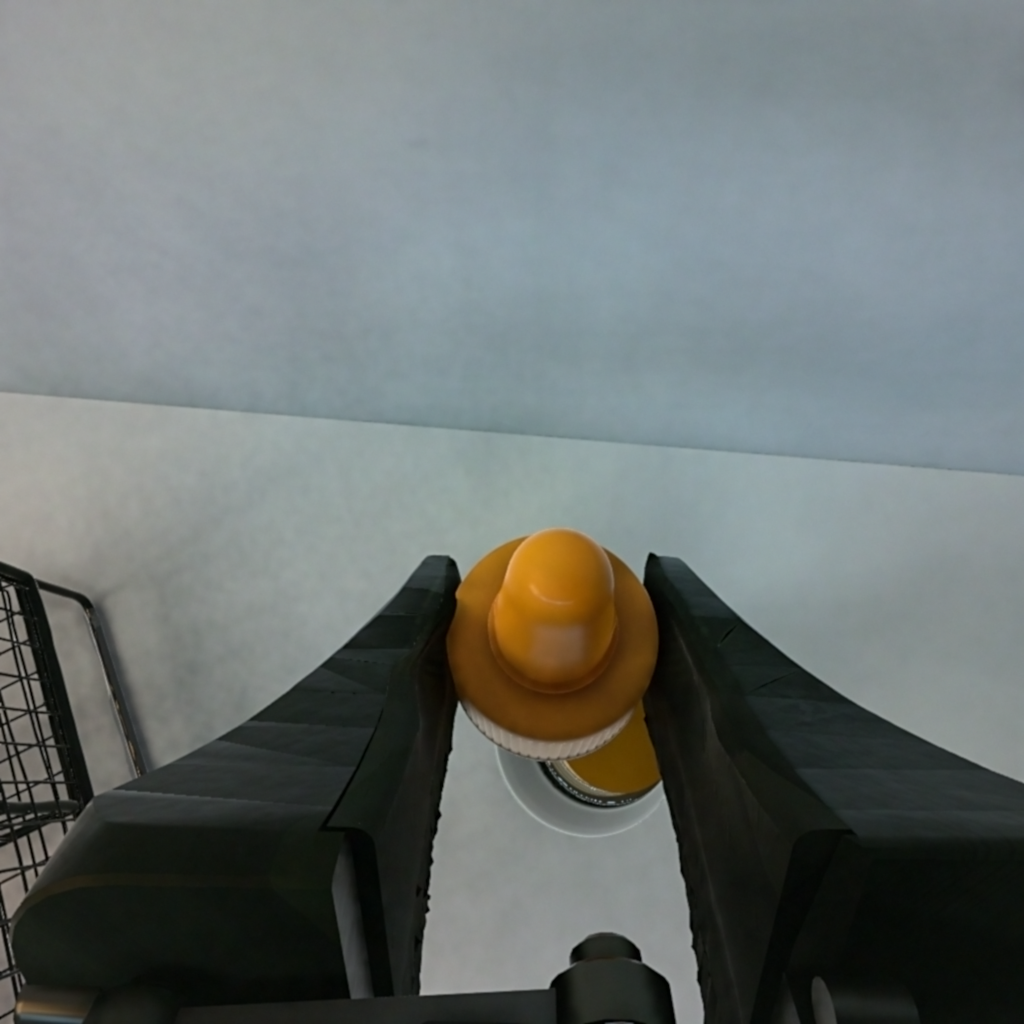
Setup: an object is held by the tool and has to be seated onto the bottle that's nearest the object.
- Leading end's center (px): (547, 659)
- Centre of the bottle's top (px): (617, 726)
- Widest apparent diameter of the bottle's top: 130 px
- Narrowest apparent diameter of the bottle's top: 122 px
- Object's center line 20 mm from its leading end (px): (553, 629)
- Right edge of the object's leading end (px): (644, 659)
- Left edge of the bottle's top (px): (555, 726)
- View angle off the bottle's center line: 8°
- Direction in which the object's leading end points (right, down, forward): [0.01, 0.40, 0.92]
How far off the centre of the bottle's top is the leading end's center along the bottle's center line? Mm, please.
Hard to tell when looking along the axis: roughly 25 to 41 mm. A look from the side would help.
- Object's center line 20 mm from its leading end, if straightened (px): (553, 641)
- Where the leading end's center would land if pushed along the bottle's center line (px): (541, 679)
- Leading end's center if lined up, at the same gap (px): (645, 719)
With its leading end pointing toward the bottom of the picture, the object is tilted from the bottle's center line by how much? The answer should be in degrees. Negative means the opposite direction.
5
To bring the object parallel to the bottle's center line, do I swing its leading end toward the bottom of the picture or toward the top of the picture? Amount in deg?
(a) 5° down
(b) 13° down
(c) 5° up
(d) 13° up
c
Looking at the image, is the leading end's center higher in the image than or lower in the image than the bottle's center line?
Higher
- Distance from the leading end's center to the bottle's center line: 18.2 mm
